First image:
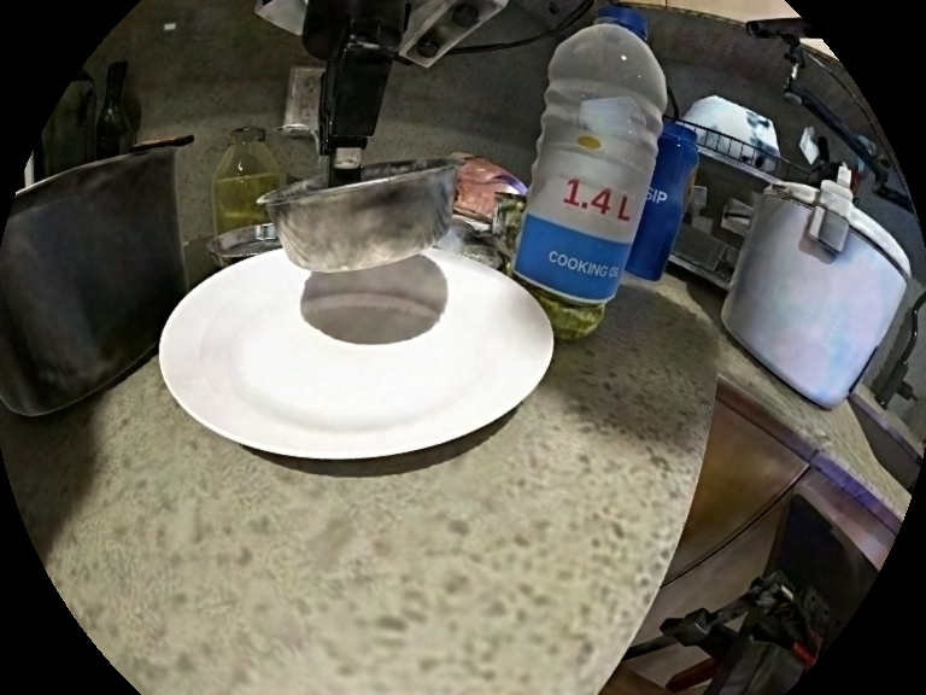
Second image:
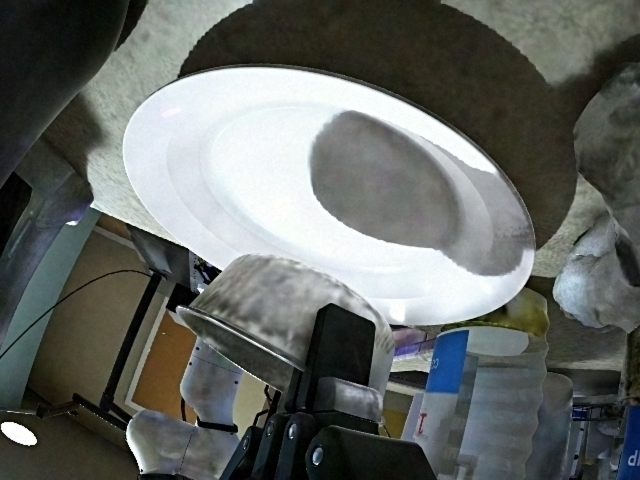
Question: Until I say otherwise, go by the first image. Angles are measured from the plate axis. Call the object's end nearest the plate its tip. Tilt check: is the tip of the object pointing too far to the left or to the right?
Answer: right
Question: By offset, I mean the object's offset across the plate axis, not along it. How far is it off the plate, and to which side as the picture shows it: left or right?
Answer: 8.4 mm to the right
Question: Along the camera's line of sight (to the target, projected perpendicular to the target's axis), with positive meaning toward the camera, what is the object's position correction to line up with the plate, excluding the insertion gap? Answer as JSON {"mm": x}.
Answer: {"mm": 7.1}
